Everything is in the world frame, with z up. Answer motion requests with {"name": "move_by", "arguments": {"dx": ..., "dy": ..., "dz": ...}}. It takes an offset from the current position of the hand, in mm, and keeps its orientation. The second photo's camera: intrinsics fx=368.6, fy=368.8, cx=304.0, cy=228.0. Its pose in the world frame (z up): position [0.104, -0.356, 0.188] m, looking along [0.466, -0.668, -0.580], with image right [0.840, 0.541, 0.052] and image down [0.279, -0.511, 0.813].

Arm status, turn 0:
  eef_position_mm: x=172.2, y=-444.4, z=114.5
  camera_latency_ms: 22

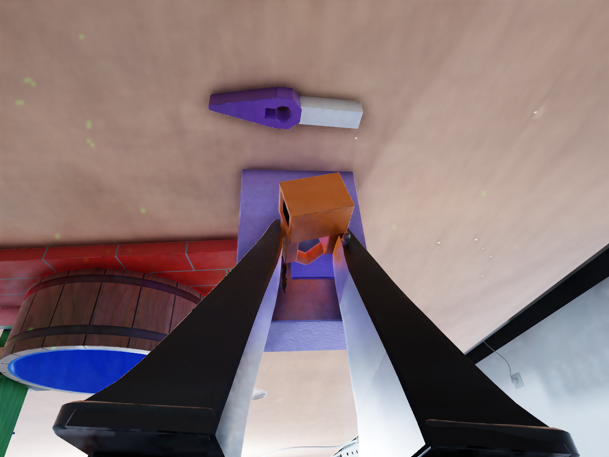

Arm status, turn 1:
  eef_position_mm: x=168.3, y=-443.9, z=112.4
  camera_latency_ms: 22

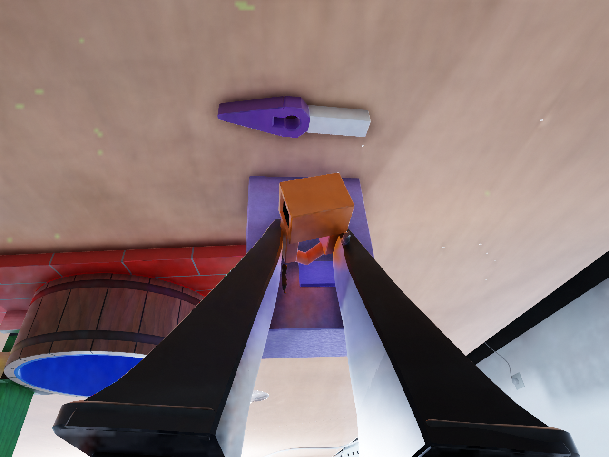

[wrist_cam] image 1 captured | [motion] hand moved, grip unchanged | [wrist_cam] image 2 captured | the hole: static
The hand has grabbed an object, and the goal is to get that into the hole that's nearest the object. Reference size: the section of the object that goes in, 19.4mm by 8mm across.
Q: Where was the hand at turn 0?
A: x=172.2, y=-444.4, z=114.5
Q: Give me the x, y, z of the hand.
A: x=168.3, y=-443.9, z=112.4
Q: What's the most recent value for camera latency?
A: 22 ms
